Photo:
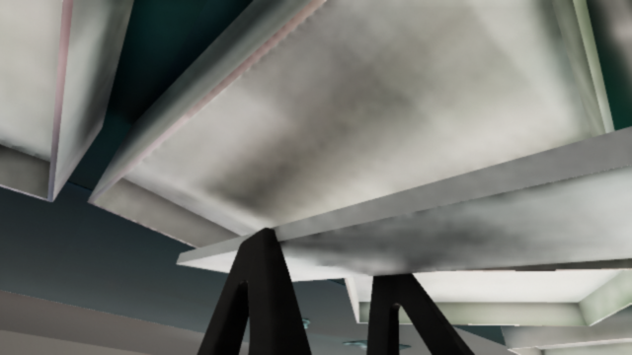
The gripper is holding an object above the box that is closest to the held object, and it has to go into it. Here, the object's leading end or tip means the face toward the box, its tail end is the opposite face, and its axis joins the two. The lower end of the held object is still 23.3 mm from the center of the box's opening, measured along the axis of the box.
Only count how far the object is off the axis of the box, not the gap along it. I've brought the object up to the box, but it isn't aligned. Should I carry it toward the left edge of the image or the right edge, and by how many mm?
The left edge, 10.5 mm
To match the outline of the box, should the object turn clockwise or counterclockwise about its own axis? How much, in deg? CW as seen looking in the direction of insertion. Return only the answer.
clockwise, 6°
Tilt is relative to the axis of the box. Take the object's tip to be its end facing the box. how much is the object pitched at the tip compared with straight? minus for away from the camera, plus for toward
+13°
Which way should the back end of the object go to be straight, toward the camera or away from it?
Toward the camera, by 13°.
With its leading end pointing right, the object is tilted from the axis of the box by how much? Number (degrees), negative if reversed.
1
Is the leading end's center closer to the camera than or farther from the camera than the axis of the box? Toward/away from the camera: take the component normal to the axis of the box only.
closer
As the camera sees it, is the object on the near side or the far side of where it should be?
the near side
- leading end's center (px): (350,245)
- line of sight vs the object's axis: 77°
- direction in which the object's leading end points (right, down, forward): [0.07, -0.91, 0.42]
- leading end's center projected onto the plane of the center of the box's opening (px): (349,190)
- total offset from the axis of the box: 10.6 mm
